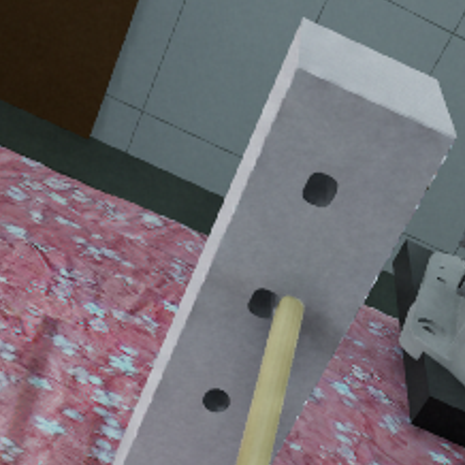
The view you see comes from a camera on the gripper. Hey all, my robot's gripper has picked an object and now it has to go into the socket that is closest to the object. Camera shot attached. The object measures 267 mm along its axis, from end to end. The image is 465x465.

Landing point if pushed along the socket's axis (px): (291, 298)
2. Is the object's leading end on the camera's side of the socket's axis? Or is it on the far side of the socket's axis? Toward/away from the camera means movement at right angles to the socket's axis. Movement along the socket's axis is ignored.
Camera's side
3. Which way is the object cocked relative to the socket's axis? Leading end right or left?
Right
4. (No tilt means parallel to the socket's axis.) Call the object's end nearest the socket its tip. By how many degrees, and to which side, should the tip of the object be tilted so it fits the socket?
5° to the left
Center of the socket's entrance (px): (264, 303)
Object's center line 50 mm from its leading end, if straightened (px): (284, 397)
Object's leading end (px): (291, 303)
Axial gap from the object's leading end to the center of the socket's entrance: 0.0032 m
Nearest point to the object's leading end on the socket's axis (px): (263, 308)
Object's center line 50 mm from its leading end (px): (258, 439)
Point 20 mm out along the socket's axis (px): (259, 337)
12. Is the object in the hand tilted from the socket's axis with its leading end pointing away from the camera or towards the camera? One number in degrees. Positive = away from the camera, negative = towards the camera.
-15
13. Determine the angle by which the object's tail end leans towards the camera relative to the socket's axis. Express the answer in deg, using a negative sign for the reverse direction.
-15
